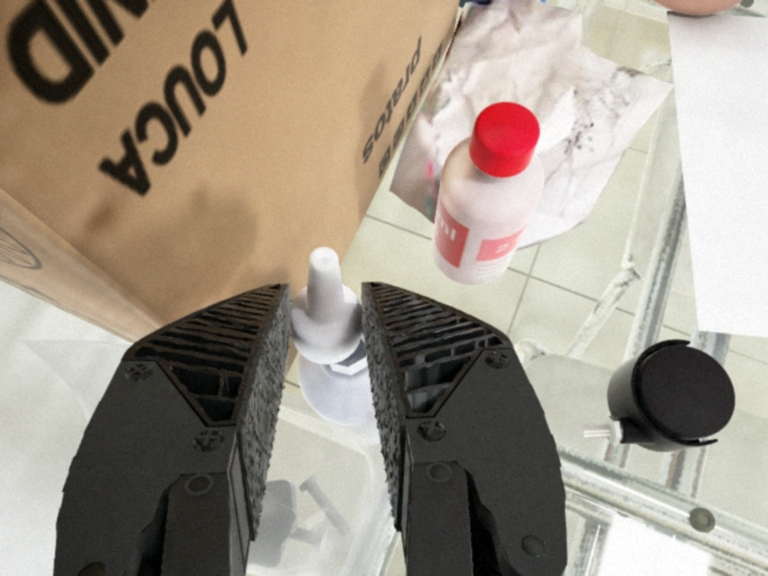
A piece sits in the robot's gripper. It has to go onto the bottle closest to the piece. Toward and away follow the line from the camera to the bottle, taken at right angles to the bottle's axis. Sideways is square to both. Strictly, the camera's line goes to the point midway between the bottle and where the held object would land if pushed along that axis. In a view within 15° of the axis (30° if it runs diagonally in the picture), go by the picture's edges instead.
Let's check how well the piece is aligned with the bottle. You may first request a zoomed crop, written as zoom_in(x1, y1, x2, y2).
zoom_in(230, 230, 410, 410)
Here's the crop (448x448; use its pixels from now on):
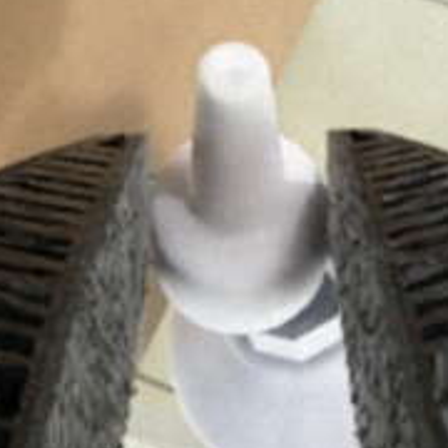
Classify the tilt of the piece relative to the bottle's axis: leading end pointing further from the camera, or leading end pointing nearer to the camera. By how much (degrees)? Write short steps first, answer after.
If it were straight, the piece would be seen about 18° from end-on
It's seen about 22° from end-on
Its back end leans 22 - 18 = 4° further from the camera, so its leading end points nearer to the camera
Final answer: 4 deg nearer
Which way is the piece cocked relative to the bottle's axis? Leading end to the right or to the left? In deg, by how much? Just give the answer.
7 deg left
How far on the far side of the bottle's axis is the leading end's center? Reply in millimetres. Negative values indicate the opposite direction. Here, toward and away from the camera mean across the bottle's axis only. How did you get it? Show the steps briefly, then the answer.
Leading end at (241, 254), bottle at (286, 278)
Gap along the axis ≈ 4.8 mm
Pushed straight on, it lands at (246, 266)
Its miss has a component of 25.0 px further from the camera
Scale that way ≈ 8.33 px/mm
Offset = 25.0 / 8.33 = 3.0 mm
Final answer: 3.0
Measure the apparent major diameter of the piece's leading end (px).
175
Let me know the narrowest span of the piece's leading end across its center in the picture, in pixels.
160
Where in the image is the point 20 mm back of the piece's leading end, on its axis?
(238, 179)
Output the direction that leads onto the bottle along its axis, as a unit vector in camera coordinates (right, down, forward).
[0.02, 0.36, 0.93]
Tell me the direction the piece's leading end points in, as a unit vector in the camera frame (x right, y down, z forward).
[-0.07, 0.45, 0.89]
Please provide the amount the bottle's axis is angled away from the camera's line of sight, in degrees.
16
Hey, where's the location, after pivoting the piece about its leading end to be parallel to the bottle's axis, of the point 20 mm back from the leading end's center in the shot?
(217, 198)
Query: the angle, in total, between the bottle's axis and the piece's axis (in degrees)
8
